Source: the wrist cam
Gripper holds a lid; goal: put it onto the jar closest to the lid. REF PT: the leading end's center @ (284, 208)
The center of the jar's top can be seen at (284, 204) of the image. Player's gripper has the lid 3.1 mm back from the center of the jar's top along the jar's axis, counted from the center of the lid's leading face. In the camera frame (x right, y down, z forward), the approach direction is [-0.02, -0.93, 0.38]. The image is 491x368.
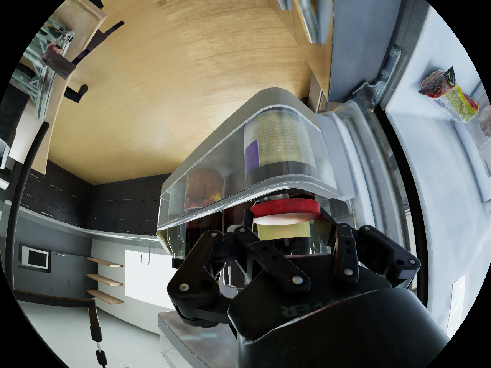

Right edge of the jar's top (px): (315, 200)
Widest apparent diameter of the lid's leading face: 70 px
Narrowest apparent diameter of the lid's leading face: 16 px
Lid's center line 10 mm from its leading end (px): (285, 219)
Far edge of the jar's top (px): (284, 211)
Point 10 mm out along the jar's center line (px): (285, 214)
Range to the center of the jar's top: 16.2 cm
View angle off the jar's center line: 75.1 deg
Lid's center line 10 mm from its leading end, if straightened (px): (285, 218)
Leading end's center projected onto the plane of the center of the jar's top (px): (284, 205)
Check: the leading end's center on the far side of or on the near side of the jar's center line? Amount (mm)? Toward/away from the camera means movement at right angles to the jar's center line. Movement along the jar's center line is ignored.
Hard to tell from this view: somewhere between 3 mm to the near side and 12 mm to the far side. I'd look again from closer, or from another side.
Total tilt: 1.0 deg
